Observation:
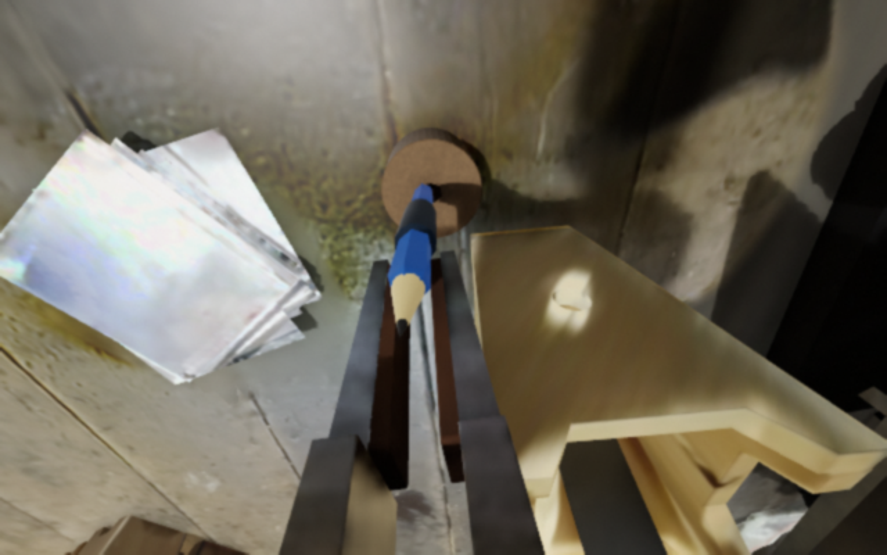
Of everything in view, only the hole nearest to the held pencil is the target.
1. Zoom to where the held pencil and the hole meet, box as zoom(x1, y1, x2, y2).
zoom(360, 160, 500, 300)
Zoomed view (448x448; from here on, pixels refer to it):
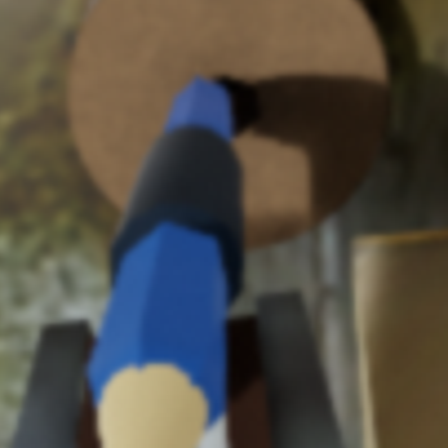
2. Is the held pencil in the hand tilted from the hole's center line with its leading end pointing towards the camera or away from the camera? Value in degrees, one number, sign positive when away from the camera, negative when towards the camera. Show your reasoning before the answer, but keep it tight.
If it were straight, the held pencil would be seen about 18° from end-on
It's seen about 10° from end-on
Its tail end leans 18 - 10 = 8° towards the camera, so its leading end points away from the camera
Answer: 8
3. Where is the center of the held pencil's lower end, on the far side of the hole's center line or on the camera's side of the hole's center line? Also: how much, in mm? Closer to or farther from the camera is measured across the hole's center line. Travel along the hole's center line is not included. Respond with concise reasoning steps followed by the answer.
Leading end at (203, 107), hole at (230, 107)
Gap along the axis ≈ 2.8 mm
Pushed straight in, it lands at (203, 101)
Its miss has a component of 6.7 px towards the camera
Scale that way ≈ 6.17 px/mm
Offset = 6.7 / 6.17 = 1.1 mm
Answer: Camera's side, 1.1 mm
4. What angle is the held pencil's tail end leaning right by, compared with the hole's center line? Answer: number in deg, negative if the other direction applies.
-1
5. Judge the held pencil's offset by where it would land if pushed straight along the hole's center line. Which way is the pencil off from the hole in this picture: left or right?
left
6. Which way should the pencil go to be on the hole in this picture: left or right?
right
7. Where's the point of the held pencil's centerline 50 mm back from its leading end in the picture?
(190, 185)
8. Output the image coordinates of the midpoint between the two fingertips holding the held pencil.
(188, 393)
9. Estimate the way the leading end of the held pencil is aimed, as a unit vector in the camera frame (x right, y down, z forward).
[-0.03, -0.41, 0.91]
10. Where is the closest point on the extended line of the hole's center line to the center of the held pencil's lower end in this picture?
(230, 113)
